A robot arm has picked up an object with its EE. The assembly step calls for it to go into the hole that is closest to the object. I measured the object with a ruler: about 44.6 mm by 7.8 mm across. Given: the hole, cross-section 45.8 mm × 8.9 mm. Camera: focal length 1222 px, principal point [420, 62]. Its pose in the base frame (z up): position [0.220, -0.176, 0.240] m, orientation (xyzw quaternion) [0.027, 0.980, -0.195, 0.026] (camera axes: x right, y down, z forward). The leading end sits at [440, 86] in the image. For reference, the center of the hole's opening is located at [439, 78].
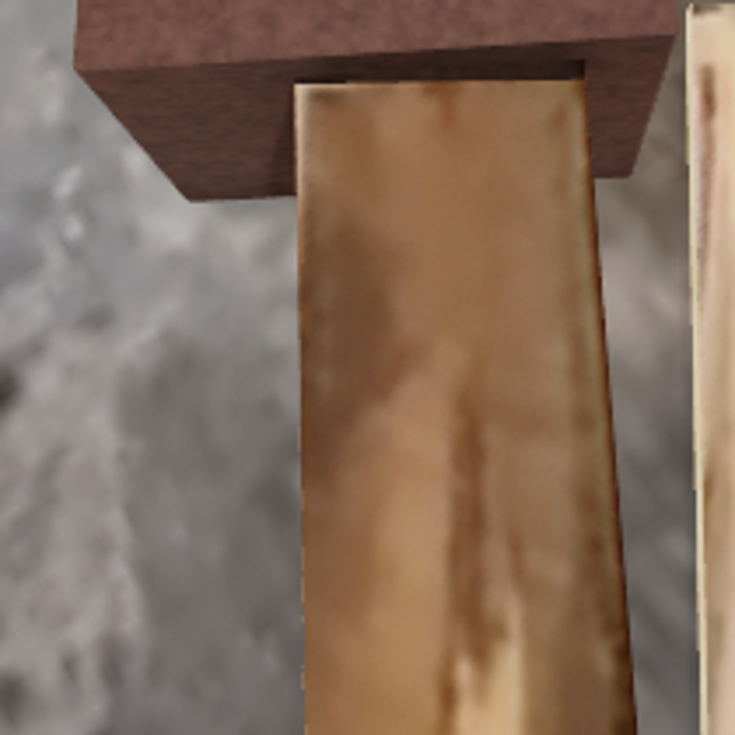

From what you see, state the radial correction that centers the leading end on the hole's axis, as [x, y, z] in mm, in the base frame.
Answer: [0.1, 0.0, -2.0]

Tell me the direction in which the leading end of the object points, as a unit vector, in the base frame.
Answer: [-0.01, -1.00, 0.00]

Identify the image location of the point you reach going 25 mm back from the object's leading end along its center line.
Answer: [447, 243]

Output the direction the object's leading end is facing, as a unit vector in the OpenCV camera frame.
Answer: [-0.04, -0.92, 0.38]

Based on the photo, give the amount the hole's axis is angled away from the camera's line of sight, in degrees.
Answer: 68

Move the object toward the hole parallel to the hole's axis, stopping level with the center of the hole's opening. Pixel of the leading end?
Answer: [439, 74]

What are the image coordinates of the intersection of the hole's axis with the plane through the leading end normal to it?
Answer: [440, 91]
